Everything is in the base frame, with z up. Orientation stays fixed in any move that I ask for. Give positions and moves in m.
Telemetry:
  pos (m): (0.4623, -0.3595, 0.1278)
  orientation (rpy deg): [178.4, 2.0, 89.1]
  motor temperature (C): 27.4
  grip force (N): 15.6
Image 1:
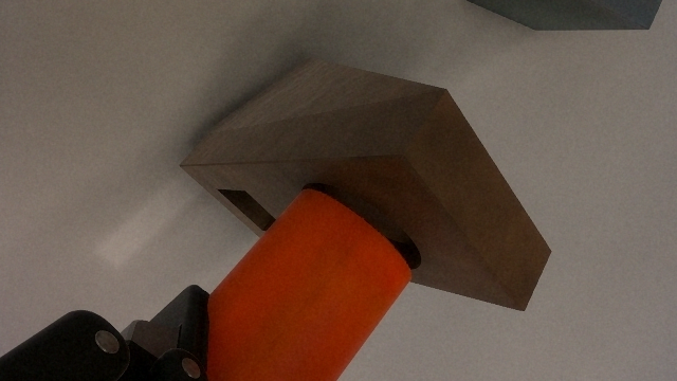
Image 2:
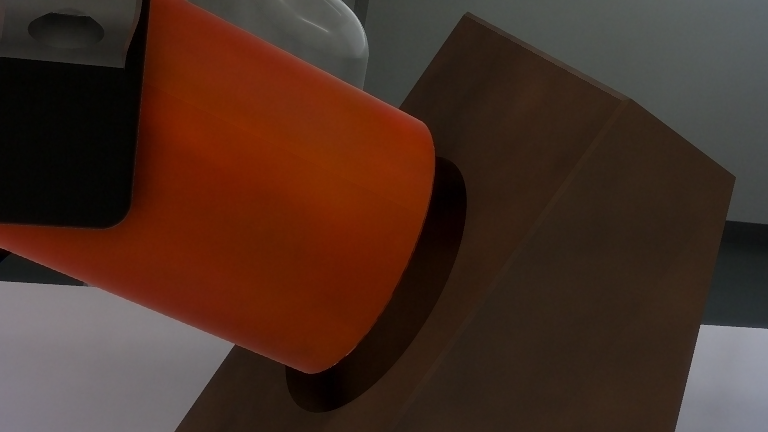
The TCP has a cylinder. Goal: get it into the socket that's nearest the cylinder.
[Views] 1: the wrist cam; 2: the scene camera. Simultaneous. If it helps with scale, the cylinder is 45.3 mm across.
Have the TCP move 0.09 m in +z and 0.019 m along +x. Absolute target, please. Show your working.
Now at (0.4623, -0.3595, 0.1278)
Move by (0.0190, 0.0000, 0.0900)
x: 0.4623 + 0.0190 = 0.4813
y: -0.3595 + 0.0000 = -0.3595
z: 0.1278 + 0.0900 = 0.2178
Final answer: (0.4813, -0.3595, 0.2178)
